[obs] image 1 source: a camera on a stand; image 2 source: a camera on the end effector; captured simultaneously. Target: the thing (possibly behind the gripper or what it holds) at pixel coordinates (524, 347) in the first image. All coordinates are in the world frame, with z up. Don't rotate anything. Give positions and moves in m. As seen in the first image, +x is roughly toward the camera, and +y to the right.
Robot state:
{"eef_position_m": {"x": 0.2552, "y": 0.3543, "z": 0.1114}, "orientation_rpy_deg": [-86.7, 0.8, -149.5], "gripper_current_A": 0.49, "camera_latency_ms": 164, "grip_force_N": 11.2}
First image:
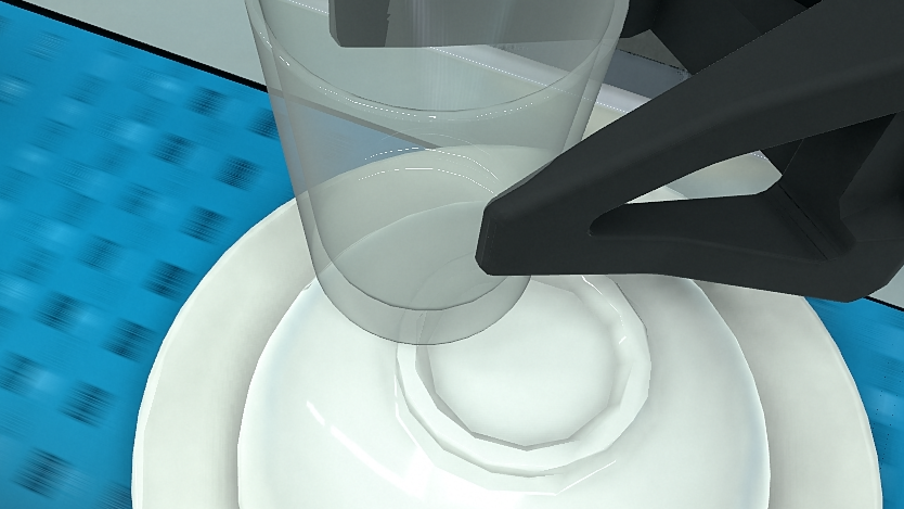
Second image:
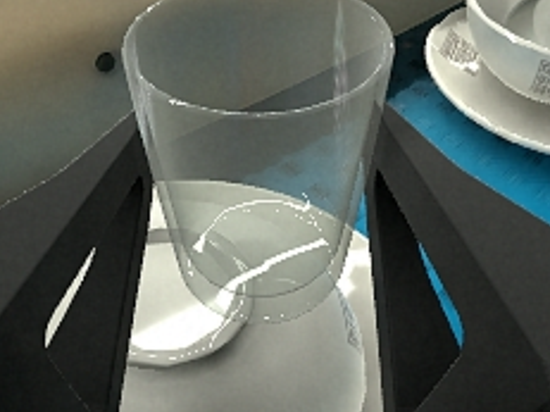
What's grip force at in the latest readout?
11.2 N
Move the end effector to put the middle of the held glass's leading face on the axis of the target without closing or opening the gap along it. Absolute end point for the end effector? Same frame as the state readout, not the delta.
{"x": 0.2725, "y": 0.3731, "z": 0.1114}
